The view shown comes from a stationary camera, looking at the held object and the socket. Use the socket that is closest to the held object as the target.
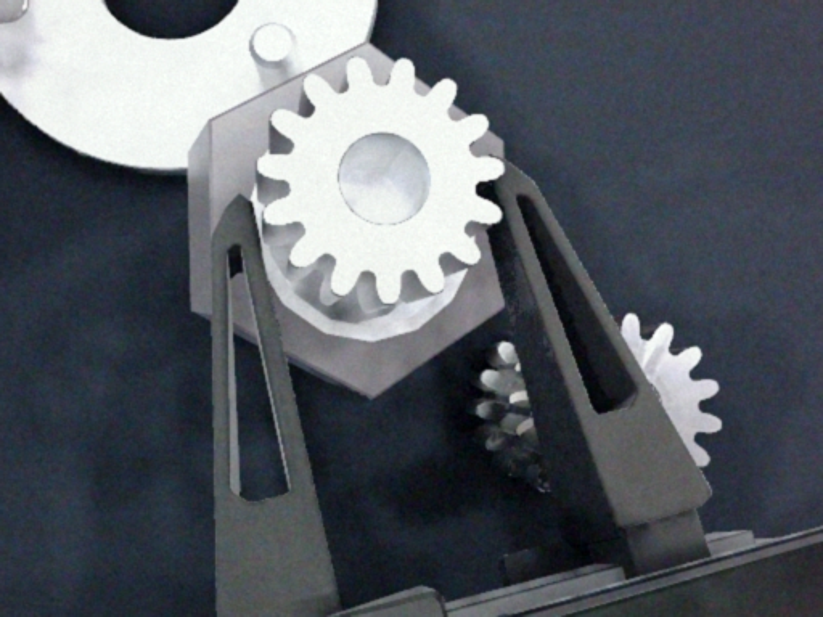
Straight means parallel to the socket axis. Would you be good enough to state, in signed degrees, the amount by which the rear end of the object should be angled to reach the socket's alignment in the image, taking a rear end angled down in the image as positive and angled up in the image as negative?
+8°
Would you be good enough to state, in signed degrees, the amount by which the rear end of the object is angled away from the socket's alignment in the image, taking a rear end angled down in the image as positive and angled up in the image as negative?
-8°
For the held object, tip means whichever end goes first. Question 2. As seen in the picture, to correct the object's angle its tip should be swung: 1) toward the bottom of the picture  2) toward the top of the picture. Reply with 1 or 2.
2
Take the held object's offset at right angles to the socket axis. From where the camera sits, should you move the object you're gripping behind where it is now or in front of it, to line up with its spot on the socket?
Behind
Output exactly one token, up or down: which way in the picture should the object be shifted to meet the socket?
down
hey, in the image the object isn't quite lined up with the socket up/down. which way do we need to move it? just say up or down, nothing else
down
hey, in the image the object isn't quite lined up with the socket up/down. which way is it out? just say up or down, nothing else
up
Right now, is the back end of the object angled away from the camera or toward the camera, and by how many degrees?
Toward the camera, 10 degrees
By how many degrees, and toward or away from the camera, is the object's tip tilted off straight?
10 degrees, away from the camera.
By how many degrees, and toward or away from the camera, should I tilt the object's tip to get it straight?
10 degrees, toward the camera.
